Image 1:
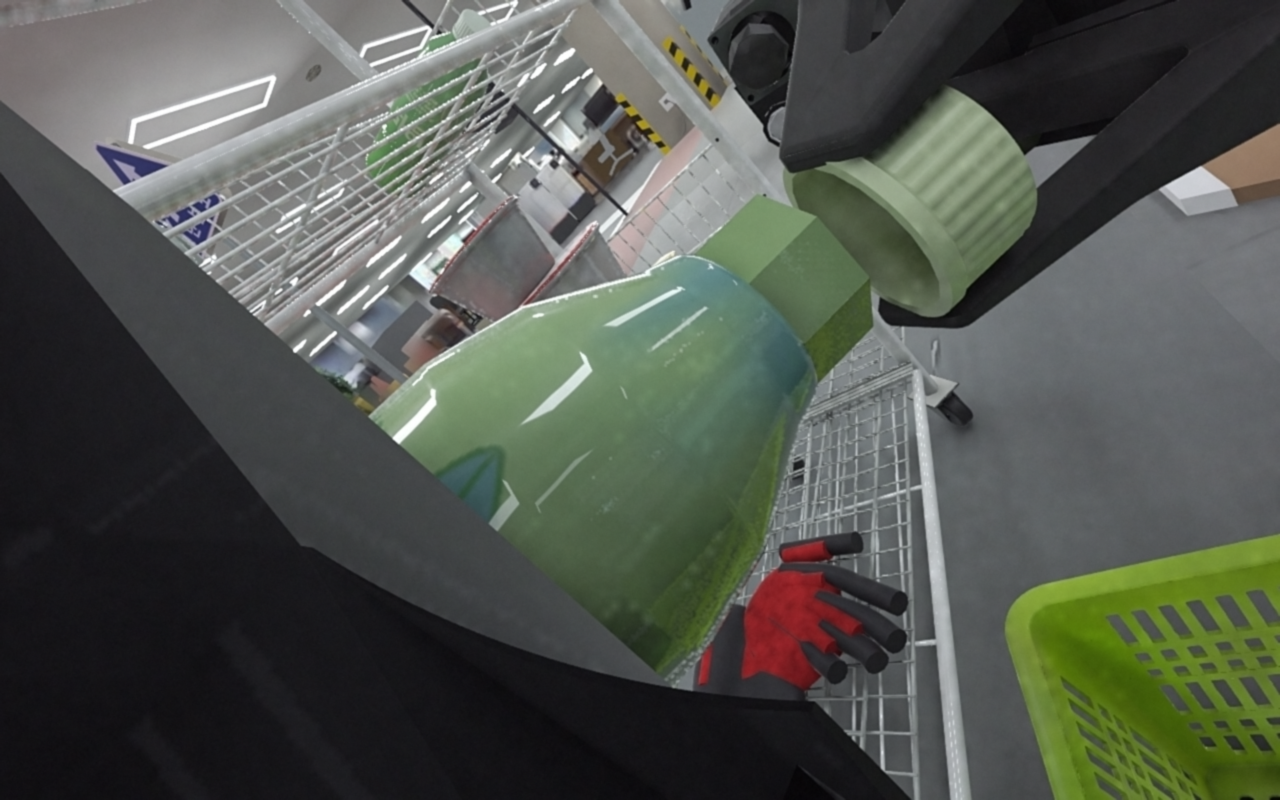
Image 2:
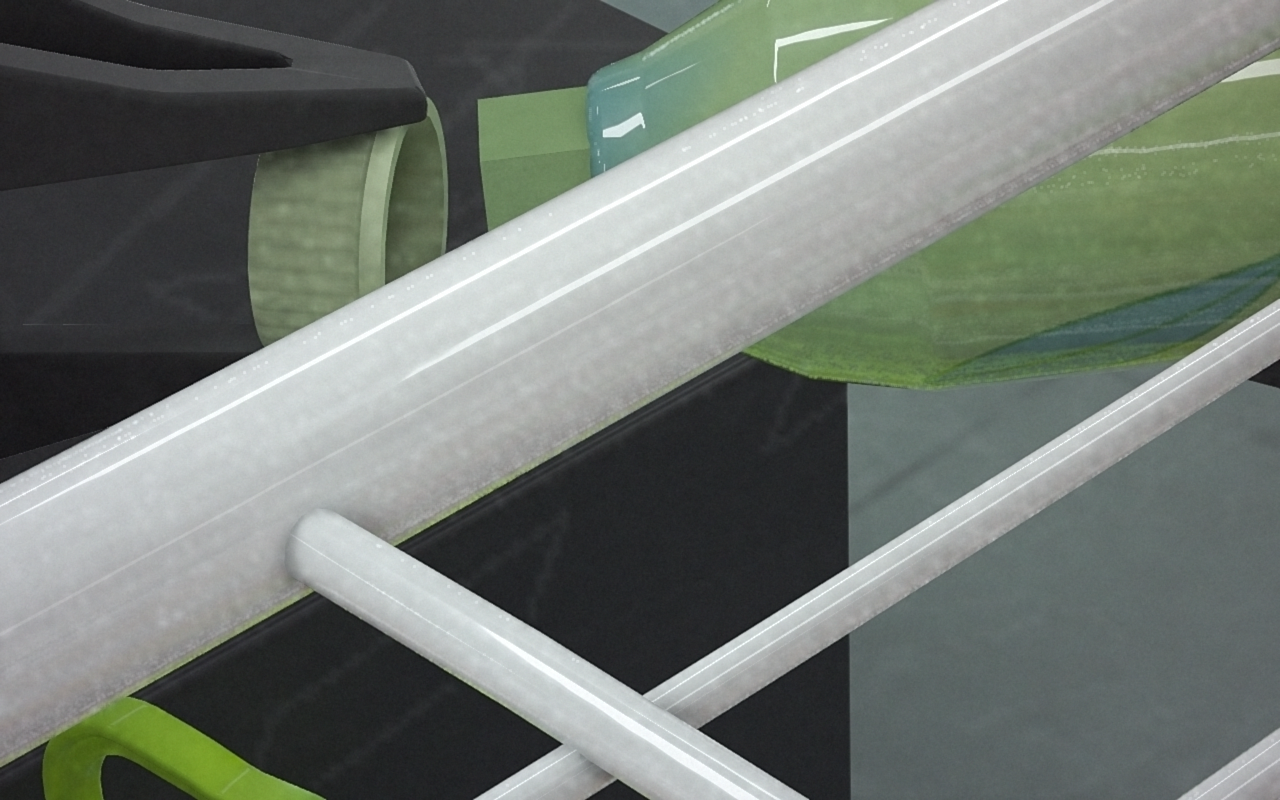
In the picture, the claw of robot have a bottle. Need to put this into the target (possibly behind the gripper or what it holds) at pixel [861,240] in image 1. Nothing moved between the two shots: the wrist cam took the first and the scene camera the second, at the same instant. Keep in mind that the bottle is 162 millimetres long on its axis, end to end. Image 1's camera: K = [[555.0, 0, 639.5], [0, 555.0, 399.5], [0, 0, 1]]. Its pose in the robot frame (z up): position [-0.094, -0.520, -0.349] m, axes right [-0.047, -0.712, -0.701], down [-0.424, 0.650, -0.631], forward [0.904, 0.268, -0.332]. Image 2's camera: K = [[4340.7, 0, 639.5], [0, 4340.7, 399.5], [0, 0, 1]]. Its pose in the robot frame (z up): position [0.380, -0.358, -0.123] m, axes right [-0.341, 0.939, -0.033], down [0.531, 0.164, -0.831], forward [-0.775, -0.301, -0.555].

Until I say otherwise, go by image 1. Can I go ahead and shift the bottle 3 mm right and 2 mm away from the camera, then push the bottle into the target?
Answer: Not yet. Tilt the bottle's back end 13° away from the camera, pivoting on its leading end. Then make that move, and guide it straight in.
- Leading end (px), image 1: (800, 269)
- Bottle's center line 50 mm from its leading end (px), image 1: (558, 511)
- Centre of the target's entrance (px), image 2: (413, 234)
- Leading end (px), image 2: (493, 209)
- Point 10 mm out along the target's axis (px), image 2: (498, 241)
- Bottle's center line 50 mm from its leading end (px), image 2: (928, 159)
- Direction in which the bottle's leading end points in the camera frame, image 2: [-0.99, 0.11, 0.05]
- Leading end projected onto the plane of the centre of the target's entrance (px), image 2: (412, 203)
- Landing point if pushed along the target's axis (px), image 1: (847, 220)
